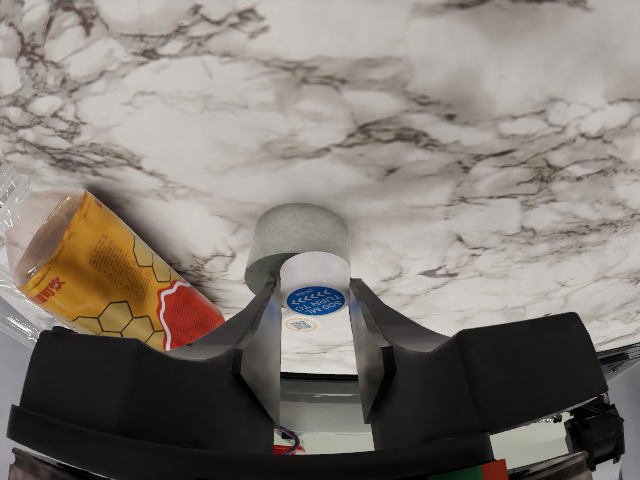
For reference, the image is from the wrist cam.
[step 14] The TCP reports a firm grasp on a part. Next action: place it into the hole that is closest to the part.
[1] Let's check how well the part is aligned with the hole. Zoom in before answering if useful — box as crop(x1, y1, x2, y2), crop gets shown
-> crop(230, 110, 430, 310)
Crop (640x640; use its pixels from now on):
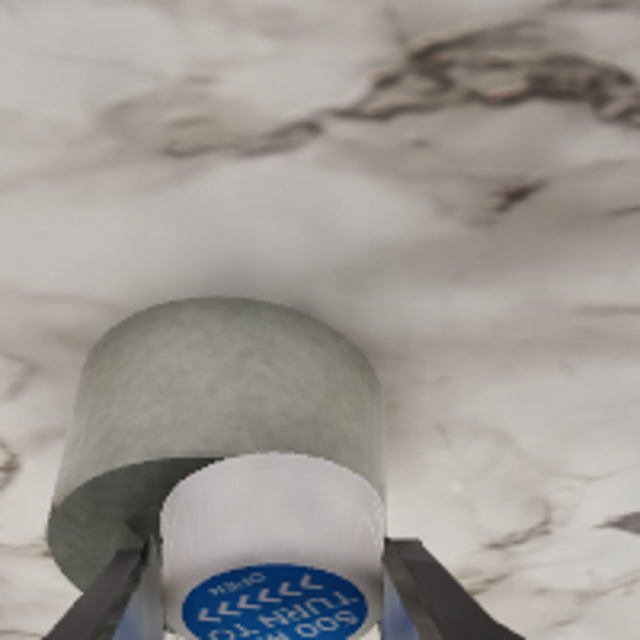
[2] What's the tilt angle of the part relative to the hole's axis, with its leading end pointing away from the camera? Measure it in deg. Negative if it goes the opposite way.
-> 0.7
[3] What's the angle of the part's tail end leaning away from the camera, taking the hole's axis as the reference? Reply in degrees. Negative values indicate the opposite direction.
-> -0.7
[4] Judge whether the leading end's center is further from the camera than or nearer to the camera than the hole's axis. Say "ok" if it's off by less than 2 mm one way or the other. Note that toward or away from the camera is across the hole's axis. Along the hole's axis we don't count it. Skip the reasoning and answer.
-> Nearer
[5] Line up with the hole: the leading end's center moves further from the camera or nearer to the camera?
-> Further
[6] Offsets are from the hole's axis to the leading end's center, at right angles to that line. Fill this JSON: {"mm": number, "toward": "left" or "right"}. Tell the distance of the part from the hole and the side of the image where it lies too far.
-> {"mm": 7.9, "toward": "right"}
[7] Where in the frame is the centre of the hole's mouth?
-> [215, 561]
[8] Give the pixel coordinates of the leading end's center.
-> [272, 521]
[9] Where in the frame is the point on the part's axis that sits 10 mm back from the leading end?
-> [273, 582]
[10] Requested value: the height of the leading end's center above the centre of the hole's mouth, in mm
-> 2.2 mm
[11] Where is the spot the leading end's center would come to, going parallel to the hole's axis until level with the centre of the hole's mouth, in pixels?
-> [273, 508]
